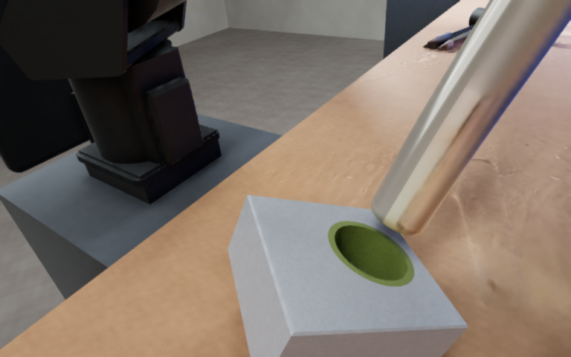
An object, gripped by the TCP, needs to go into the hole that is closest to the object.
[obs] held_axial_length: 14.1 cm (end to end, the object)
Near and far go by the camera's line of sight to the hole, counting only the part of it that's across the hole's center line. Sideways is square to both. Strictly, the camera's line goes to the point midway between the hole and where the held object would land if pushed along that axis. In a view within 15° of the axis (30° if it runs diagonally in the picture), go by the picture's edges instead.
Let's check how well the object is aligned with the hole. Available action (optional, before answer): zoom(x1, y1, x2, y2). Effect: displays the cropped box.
zoom(130, 0, 480, 350)
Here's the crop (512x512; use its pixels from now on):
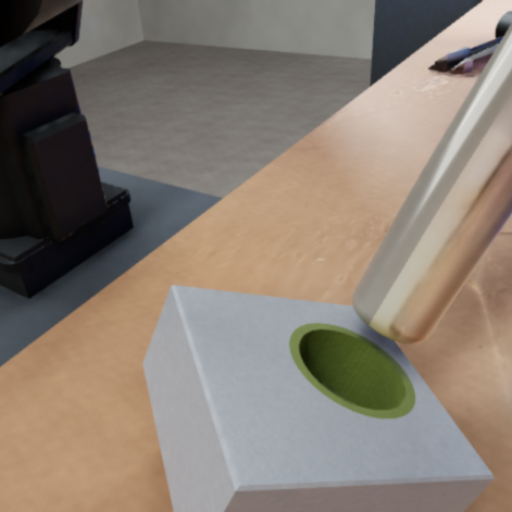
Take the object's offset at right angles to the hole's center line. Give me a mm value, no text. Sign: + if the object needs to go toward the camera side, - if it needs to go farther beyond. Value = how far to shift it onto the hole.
13.5
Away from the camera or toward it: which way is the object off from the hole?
away
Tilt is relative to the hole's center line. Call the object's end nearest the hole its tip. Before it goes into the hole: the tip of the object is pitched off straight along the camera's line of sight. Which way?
Toward the lens
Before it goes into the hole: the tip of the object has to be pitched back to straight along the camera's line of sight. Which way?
Away from the lens
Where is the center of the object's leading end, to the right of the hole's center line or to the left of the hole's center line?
Right
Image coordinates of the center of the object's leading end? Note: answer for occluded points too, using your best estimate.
(385, 320)
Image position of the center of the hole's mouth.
(352, 366)
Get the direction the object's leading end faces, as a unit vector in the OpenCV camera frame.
[-0.37, 0.82, 0.44]
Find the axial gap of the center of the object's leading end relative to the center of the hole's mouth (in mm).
6.6
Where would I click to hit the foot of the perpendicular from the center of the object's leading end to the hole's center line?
(366, 344)
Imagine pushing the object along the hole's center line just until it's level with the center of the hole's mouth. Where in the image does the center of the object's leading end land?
(372, 342)
